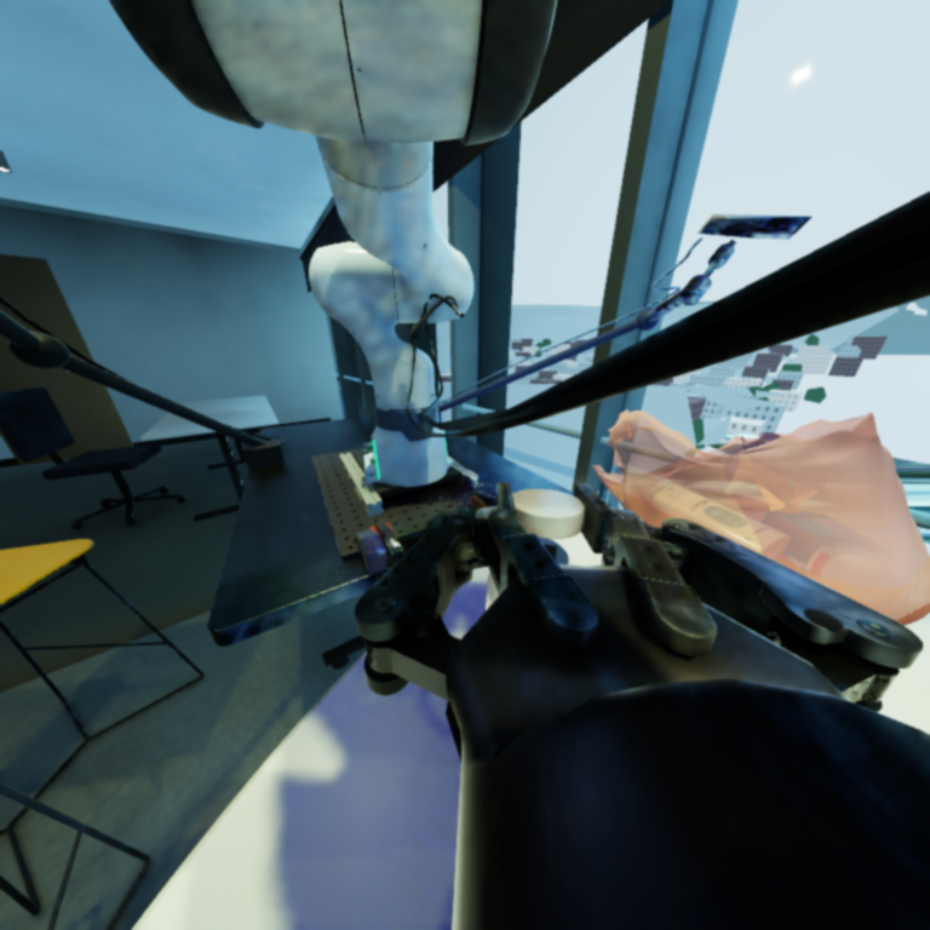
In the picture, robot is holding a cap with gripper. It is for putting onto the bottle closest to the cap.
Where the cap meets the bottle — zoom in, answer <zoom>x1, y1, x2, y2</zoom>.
<zoom>470, 470, 610, 610</zoom>
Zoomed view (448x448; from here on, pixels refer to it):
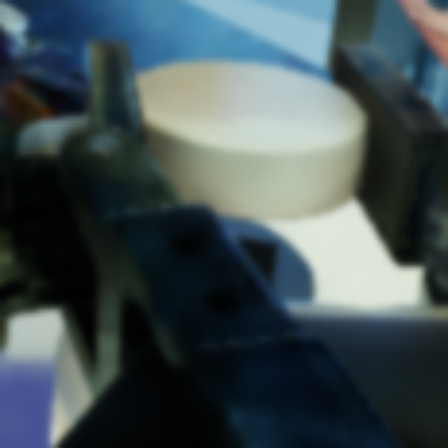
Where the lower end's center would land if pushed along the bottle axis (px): (222, 268)
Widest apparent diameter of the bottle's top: 199 px
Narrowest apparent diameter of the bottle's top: 121 px
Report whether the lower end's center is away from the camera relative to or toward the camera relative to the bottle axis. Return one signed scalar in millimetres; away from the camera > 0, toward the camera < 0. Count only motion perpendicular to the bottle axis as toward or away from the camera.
0
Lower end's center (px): (236, 164)
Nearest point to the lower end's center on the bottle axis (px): (229, 162)
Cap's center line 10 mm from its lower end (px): (240, 110)
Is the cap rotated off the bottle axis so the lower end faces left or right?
Right
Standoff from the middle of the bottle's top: 22 mm
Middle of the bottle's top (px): (215, 267)
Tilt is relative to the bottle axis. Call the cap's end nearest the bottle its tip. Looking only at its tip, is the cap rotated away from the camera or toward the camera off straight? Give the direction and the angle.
Toward the camera, 7°
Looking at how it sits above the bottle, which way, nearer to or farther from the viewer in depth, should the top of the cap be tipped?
Toward the viewer
